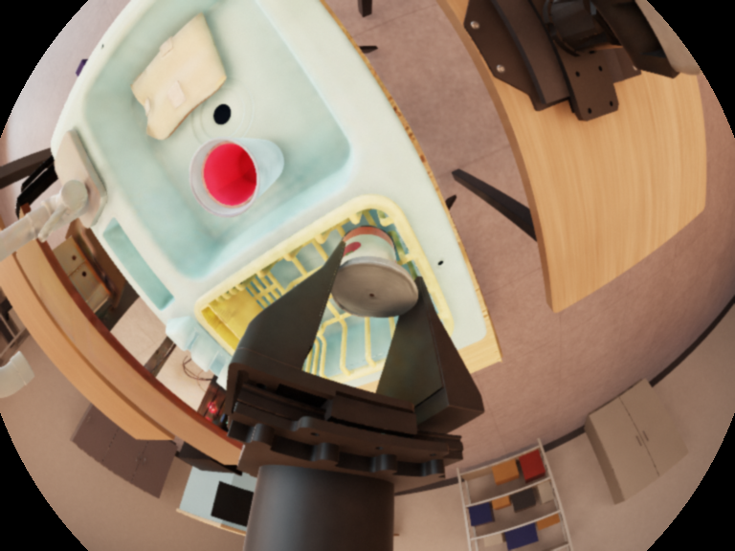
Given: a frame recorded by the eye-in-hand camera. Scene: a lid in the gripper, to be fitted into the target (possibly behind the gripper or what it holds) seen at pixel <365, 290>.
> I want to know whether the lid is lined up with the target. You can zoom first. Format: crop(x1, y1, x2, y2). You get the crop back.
crop(270, 160, 480, 370)
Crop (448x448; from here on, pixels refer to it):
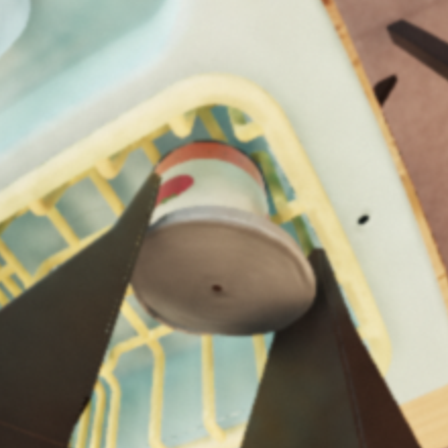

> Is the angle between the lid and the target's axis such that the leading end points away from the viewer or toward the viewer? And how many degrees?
Toward, 20 degrees

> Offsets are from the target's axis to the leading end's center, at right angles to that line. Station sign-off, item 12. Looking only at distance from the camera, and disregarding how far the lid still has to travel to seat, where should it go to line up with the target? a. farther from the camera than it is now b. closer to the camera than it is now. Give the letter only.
a

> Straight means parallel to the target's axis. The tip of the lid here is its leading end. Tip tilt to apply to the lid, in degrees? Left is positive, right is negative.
+10°

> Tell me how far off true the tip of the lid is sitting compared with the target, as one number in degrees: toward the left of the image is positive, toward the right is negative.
-10°

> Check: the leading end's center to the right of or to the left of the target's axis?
Right

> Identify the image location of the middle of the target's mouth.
x=203, y=277

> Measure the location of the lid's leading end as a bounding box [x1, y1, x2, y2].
[141, 204, 306, 310]

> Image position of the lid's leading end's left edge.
x=141, y=252

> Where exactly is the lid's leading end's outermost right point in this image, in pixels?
x=306, y=274

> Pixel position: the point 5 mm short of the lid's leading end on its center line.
x=219, y=279

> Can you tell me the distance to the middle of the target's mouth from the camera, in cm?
17.1 cm

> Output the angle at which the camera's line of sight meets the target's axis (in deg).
34 degrees

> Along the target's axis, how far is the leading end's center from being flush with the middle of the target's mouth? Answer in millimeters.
22.7 mm

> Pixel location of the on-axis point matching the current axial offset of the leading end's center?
x=201, y=325

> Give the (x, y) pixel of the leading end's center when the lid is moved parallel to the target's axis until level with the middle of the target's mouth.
x=221, y=219
